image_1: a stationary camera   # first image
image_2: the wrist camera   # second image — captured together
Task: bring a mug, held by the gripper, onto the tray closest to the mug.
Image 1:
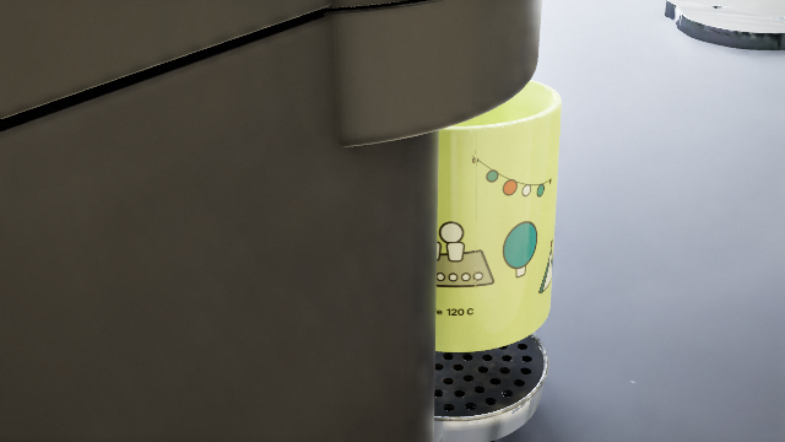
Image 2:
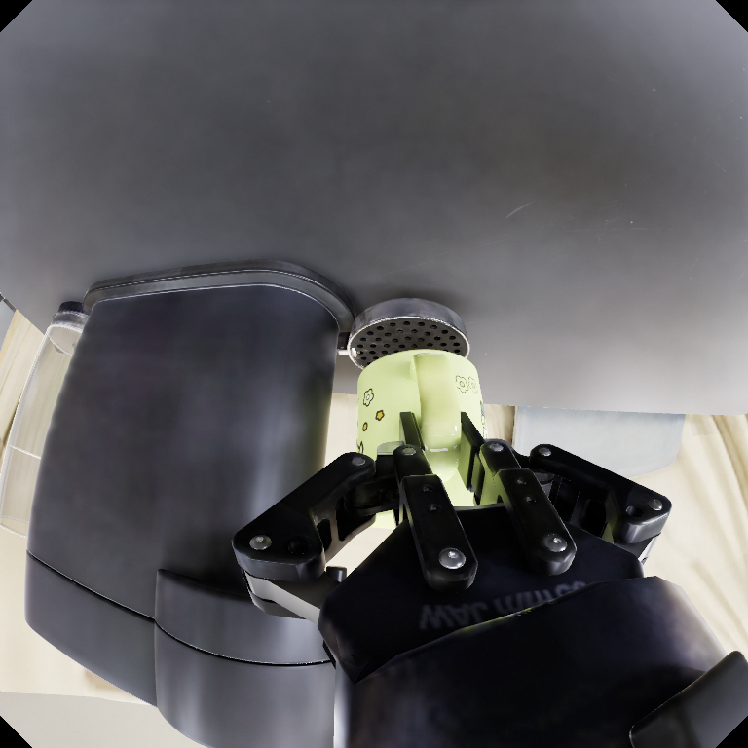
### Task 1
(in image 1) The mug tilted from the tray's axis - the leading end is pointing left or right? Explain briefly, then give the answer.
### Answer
Leading end at (455, 304)
50 mm back along its center line: (455, 200)
If it were straight, that would be at (458, 205)
The difference has a component of 3.7 px left
At about 2.37 px/mm, that's 3.7 / 2.37 = 1.6 mm
Its tail end leans asin(1.6 / 50) = 2° that way, so its leading end points right
So: Right

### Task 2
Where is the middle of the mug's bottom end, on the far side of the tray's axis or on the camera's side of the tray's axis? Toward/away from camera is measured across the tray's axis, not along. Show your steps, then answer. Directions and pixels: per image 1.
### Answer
Image 1: leading end at (455, 304), tray at (444, 358)
Image 2: leading end at (417, 382), tray at (403, 353)
Let g be the gap along the axis, d the offset away from image 1's camera, and s the offset to the right in image 1
s ≈ 4.5 mm
In image 1 it looks 24.3 mm out along the axis: 0.8 g + 0.61 d = 24.3
In image 2 it looks 19.9 mm out along the axis: 0.87 g - 0.26 d + 0.42 s = 19.9
Solving: g = 23.4 mm, d = 9.1 mm
So: Far side

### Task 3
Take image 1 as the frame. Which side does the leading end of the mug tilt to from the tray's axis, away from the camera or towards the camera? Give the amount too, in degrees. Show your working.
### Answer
If it were straight, the mug would be seen about 56° from end-on
It's seen about 61° from end-on
Its tail end leans 61 - 56 = 5° away from the camera, so its leading end points towards the camera
So: Towards, 5°
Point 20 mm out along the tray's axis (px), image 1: (445, 322)
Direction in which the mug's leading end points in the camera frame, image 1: [0.03, 0.92, 0.40]
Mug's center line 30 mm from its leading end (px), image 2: (420, 421)
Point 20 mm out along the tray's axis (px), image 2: (403, 377)
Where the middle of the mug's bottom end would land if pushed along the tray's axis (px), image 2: (417, 352)
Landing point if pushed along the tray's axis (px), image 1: (454, 346)
